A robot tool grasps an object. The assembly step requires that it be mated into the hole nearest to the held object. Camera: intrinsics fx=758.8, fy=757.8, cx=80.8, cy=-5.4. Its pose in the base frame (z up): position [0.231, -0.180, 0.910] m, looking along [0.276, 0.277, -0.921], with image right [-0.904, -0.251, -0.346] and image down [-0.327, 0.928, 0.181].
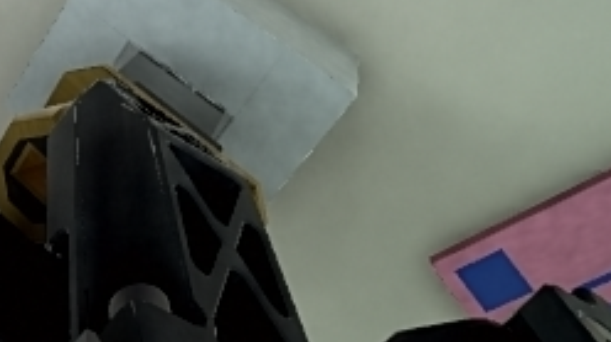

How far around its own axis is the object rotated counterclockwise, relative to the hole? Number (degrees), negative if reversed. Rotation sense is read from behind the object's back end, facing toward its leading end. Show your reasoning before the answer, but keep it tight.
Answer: Across its leading end, its midline runs from [126, 95] to [214, 165]
Matched to the hole, that would run from [128, 93] to [212, 167]
So it's rolled about 3° counterclockwise
Final answer: 3
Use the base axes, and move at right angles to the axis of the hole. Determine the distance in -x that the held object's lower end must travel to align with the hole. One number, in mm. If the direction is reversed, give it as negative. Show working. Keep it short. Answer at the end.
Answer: Move right ≈ -2.6 mm, along [-0.96, -0.27, 0.00]
Move down in the image ≈ -4.8 mm, along [-0.27, 0.96, 0.00]
x: -2.6 × -0.96 + -4.8 × -0.27 = 3.8 mm
Final answer: -3.8
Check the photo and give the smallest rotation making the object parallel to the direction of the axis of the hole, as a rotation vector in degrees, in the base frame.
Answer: [-8, -11, 0]
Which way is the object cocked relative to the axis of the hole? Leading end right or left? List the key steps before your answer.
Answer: Leading end at [169, 129]
50 mm back along its center line: [61, 171]
If it were straight, that would be at [98, 230]
The difference has a component of 40.7 px left
At about 5.54 px/mm, that's 40.7 / 5.54 = 7.3 mm
Its back end leans asin(7.3 / 50) = 8° that way, so its leading end points right
Final answer: Right
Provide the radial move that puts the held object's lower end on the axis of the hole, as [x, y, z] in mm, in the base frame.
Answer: [3.8, -3.9, 0.0]
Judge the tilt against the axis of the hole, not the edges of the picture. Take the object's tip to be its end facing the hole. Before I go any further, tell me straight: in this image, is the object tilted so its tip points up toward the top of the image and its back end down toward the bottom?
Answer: No
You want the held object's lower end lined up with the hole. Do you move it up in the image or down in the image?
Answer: Up
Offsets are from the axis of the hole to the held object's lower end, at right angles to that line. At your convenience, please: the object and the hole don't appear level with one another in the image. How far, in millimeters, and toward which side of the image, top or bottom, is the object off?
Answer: Toward the bottom, 4.8 mm
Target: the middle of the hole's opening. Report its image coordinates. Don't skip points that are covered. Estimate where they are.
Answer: [164, 100]
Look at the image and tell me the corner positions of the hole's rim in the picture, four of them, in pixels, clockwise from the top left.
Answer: [128, 40], [234, 116], [200, 160], [99, 85]
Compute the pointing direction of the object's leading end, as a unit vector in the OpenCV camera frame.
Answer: [0.47, 0.01, 0.88]
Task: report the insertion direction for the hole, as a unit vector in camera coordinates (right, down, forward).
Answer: [0.35, -0.18, 0.92]
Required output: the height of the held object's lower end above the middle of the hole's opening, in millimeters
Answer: 5.9 mm
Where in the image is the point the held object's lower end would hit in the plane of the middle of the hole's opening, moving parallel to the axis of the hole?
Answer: [175, 120]
